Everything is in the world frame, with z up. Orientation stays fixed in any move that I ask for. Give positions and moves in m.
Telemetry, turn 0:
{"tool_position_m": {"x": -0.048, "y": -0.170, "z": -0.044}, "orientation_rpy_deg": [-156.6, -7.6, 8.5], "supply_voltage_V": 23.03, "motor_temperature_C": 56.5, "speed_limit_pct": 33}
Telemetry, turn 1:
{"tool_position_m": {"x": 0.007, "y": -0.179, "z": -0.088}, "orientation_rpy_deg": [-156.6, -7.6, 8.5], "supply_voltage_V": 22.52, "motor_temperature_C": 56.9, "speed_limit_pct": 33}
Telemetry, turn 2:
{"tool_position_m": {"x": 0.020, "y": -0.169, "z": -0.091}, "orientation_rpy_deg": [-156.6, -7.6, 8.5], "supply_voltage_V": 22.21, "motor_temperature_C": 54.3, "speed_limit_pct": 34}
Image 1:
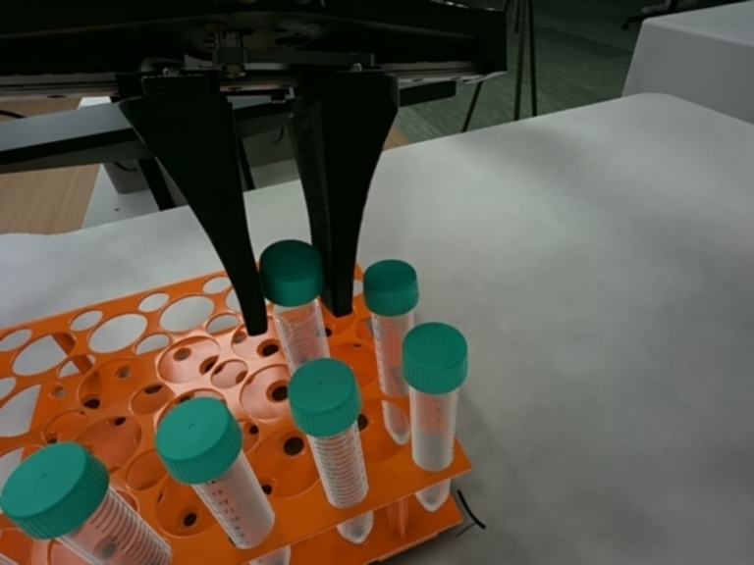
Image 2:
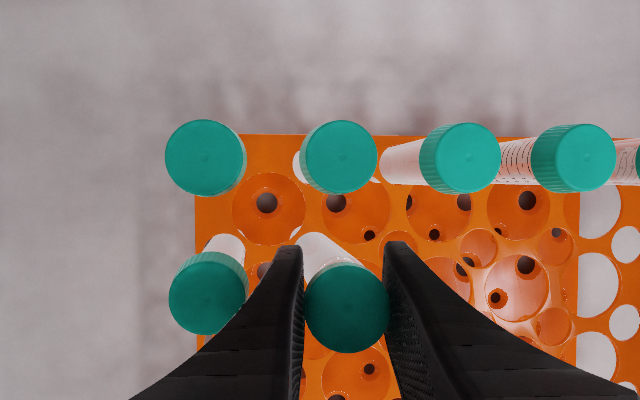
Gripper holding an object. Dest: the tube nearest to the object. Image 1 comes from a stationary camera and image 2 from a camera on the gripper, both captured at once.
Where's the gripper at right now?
{"x": 0.020, "y": -0.169, "z": -0.091}
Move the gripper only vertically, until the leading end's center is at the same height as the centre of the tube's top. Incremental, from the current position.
{"x": 0.000, "y": 0.000, "z": -0.009}
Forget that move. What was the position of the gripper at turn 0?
{"x": -0.048, "y": -0.170, "z": -0.044}
